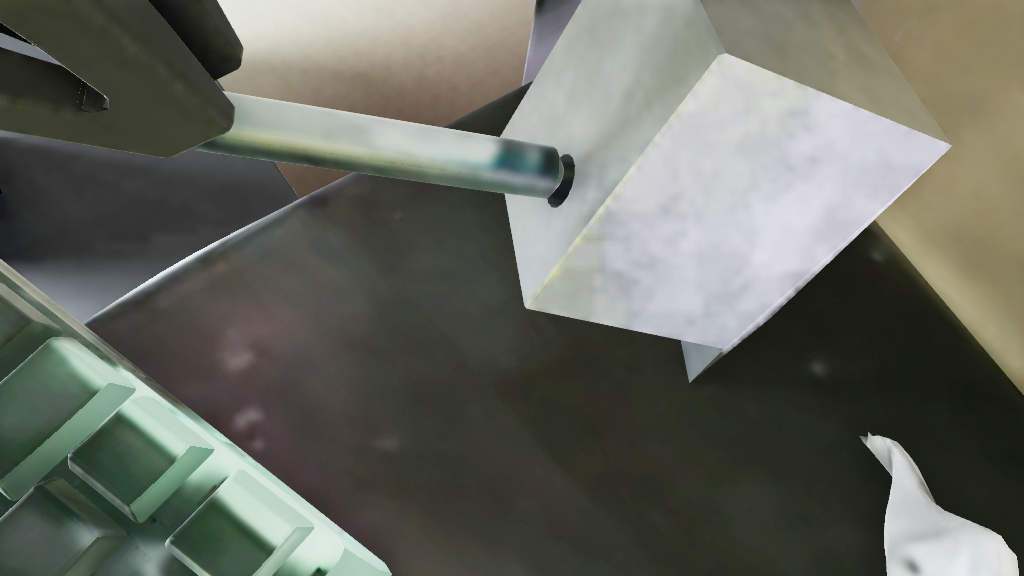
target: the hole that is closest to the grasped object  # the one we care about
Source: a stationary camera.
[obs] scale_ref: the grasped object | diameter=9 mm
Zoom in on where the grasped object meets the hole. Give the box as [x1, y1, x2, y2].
[390, 10, 630, 250]
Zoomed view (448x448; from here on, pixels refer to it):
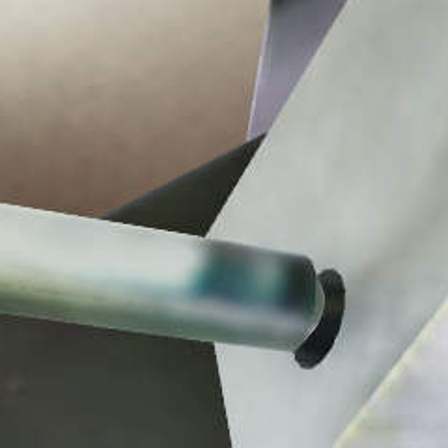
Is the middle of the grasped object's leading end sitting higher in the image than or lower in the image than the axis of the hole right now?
higher
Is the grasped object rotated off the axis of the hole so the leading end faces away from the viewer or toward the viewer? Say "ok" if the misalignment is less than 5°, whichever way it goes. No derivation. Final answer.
ok
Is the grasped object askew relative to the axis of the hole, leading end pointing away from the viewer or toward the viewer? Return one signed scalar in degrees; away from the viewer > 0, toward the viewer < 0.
-3
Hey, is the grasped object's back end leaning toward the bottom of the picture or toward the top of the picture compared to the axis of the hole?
down
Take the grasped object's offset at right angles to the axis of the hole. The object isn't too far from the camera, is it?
No, it isn't.
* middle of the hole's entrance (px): (317, 319)
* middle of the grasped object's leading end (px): (315, 306)
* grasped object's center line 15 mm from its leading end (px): (161, 283)
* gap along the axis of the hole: 1.9 mm
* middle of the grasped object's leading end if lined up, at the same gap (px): (300, 314)
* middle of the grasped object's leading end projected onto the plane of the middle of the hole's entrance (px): (332, 311)
